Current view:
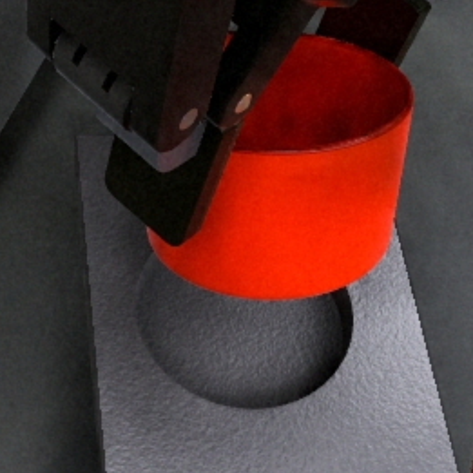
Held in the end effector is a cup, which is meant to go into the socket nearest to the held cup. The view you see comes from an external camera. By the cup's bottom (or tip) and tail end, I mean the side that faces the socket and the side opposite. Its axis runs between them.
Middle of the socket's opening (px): [247, 307]
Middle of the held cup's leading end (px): [271, 232]
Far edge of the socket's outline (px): [274, 222]
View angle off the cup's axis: 57 degrees
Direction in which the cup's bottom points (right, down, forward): [-0.07, 0.75, 0.66]
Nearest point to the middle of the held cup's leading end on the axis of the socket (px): [270, 234]
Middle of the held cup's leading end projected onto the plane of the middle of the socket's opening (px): [248, 305]
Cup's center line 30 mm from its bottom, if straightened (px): [294, 158]
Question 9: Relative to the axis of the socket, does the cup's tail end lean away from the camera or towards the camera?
Away
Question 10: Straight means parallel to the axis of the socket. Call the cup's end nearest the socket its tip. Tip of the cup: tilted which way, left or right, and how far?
15° to the right
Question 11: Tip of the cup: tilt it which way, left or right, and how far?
15° to the left
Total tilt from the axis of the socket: 25 degrees
